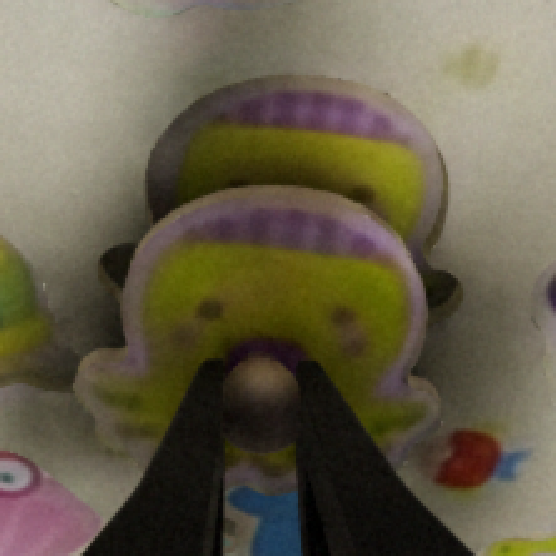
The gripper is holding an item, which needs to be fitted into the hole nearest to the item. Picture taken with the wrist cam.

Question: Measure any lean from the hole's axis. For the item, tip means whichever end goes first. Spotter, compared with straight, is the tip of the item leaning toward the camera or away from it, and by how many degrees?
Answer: Away from the camera, 4°
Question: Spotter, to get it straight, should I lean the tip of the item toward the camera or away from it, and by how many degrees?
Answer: Toward the camera, 4°
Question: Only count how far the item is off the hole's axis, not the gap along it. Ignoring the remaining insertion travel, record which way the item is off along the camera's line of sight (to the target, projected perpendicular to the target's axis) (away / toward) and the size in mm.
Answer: Away, 13.7 mm
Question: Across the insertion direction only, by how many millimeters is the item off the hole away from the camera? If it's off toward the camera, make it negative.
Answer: +13.7 mm
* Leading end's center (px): [263, 355]
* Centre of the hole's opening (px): [287, 252]
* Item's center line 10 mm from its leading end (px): [266, 399]
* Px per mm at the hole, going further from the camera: 5.1
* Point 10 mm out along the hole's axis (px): [293, 291]
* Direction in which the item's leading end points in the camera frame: [0.02, -0.33, 0.94]
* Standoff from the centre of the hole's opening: 7.9 mm
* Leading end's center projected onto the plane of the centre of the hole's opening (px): [260, 322]
